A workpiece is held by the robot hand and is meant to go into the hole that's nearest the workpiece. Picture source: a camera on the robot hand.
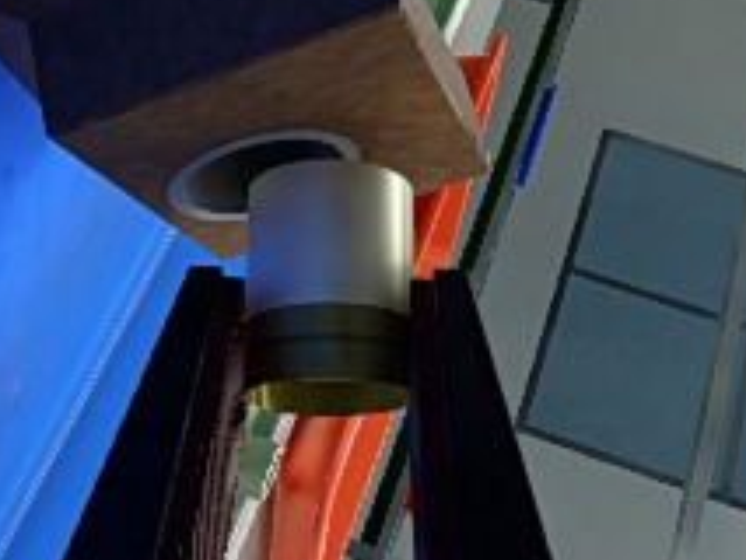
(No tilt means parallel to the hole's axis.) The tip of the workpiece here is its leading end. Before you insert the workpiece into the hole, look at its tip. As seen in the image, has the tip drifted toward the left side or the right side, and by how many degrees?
The right side, 13 degrees
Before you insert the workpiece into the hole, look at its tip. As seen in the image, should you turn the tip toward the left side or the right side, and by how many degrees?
The left side, 13 degrees
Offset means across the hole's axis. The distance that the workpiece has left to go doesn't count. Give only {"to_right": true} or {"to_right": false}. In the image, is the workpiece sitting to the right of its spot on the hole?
{"to_right": true}
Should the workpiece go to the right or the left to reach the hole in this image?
The left
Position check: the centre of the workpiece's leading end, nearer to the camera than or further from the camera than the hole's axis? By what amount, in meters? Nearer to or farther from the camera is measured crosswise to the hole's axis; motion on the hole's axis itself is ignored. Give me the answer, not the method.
0.0050 m nearer
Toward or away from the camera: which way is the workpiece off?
Toward the camera
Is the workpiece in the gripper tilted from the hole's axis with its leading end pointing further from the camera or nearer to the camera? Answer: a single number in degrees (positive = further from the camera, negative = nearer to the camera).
0
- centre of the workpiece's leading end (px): (330, 190)
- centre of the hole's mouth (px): (264, 178)
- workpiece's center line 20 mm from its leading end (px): (330, 326)
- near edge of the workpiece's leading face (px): (324, 157)
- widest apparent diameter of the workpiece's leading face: 164 px
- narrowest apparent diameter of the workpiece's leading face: 62 px
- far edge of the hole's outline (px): (273, 208)
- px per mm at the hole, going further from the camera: 2.8
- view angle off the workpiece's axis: 68°
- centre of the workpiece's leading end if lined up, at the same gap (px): (273, 218)
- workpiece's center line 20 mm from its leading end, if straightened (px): (363, 321)
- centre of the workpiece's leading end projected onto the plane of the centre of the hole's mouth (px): (320, 150)
